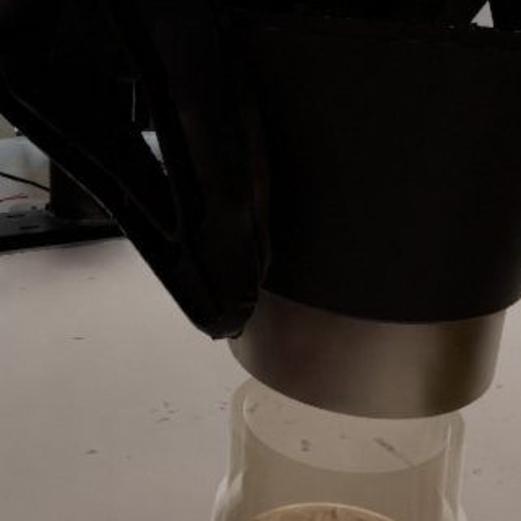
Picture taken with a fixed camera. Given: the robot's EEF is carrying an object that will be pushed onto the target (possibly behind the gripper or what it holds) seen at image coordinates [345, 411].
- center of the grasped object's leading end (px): [357, 342]
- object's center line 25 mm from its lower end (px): [373, 208]
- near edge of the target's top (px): [339, 482]
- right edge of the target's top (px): [466, 425]
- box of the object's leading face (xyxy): [227, 288, 494, 420]
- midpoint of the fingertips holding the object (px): [422, 289]
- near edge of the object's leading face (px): [352, 417]
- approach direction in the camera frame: [-0.03, 0.98, 0.19]
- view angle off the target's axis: 61°
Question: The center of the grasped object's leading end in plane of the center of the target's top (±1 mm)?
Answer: no
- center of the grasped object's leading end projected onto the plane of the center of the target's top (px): [353, 393]
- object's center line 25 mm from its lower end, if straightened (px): [366, 205]
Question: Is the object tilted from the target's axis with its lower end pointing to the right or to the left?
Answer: left
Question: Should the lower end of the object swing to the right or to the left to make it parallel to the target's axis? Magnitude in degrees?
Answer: 3° right
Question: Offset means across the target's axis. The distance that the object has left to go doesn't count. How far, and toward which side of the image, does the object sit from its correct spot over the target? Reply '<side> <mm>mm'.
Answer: right 1mm
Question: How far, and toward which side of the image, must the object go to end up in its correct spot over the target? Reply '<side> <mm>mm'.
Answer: left 1mm
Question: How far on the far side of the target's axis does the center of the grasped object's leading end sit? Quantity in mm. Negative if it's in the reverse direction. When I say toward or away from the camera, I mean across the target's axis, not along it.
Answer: 7
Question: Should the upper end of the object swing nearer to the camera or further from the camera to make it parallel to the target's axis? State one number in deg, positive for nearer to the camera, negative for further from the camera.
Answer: -4
